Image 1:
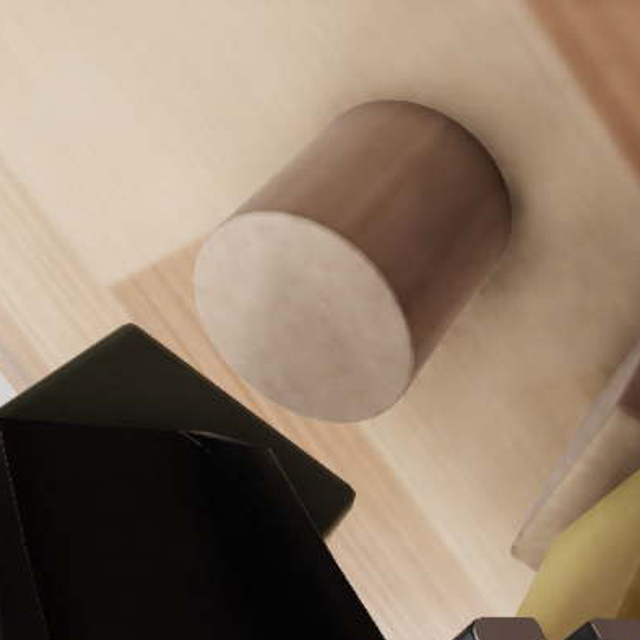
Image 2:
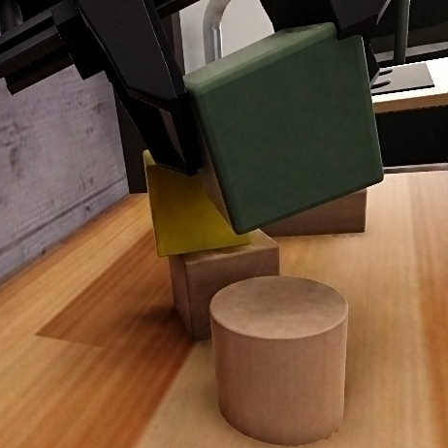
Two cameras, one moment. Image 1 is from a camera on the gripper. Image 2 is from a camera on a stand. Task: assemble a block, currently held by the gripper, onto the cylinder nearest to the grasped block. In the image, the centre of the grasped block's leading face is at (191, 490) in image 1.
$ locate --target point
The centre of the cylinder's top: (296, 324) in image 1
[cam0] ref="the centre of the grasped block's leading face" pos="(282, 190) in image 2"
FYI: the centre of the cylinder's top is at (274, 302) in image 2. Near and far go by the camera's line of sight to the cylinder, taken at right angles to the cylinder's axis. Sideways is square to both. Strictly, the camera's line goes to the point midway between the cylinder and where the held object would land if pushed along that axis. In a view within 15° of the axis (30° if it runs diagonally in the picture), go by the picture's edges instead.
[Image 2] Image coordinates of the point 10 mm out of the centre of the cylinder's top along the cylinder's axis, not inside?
(273, 262)
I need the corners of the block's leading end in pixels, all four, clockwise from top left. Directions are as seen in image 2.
(205, 196), (318, 151), (389, 180), (236, 237)
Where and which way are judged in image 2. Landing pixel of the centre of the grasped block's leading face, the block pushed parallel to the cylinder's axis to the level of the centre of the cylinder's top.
(283, 294)
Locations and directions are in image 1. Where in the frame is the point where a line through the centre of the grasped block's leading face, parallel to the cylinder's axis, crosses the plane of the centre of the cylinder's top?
(309, 354)
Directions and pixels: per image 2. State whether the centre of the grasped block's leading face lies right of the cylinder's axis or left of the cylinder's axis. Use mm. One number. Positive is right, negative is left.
1.9
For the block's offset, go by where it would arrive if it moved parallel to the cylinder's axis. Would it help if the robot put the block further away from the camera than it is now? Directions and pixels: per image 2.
No
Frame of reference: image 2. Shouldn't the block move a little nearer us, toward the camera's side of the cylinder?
Yes
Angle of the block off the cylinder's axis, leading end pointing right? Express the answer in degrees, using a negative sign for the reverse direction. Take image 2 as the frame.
12
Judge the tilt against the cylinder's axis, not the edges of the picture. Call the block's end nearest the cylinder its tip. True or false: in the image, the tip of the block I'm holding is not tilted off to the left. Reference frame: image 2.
True
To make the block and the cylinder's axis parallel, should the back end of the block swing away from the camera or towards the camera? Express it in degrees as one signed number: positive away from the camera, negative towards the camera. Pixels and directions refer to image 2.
5
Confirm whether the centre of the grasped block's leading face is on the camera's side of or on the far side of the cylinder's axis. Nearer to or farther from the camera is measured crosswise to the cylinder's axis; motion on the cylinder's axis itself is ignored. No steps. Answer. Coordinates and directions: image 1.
Far side
